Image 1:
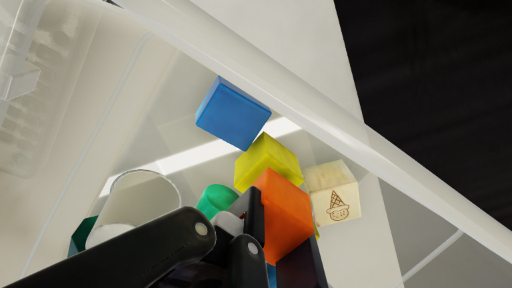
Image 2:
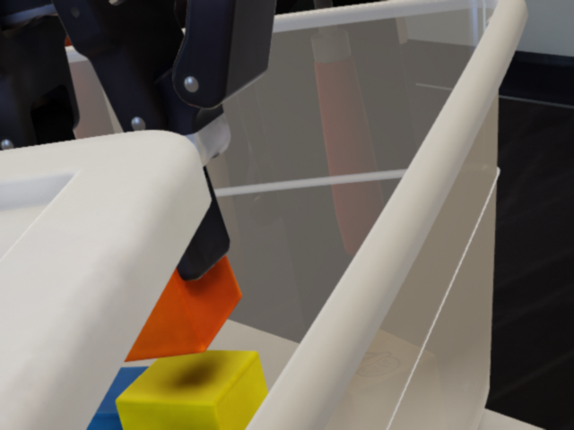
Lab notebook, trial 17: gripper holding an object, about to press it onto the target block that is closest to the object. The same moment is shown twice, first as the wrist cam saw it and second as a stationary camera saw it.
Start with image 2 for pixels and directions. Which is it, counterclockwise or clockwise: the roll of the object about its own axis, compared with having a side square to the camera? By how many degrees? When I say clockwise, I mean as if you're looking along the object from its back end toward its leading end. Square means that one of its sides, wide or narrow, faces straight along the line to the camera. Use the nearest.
32 deg clockwise
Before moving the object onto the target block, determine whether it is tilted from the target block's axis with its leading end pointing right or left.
Right
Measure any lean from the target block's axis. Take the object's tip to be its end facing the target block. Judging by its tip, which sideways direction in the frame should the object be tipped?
Left
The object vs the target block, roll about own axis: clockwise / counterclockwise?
Counterclockwise
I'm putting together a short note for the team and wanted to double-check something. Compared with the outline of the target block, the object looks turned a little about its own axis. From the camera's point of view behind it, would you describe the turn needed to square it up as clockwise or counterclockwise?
Clockwise
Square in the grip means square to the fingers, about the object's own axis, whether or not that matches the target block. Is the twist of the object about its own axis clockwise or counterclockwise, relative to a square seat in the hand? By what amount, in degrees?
5 deg counterclockwise
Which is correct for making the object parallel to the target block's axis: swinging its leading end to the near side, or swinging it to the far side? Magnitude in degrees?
1 deg to the near side
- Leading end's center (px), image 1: (272, 198)
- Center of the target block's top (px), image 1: (269, 184)
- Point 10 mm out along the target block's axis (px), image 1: (271, 195)
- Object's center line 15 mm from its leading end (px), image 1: (271, 217)
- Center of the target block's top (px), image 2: (187, 373)
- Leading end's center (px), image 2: (178, 330)
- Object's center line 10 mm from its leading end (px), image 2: (166, 298)
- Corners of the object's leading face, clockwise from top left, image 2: (154, 308), (244, 295), (205, 354), (110, 365)
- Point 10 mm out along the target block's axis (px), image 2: (180, 340)
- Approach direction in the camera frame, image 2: [0.19, 0.93, 0.33]
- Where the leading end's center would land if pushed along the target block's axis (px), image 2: (188, 372)
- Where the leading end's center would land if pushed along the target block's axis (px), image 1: (269, 184)
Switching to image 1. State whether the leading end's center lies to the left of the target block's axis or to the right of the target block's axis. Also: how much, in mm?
0.3 mm right
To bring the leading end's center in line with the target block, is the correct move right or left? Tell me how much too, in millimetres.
0.3 mm left
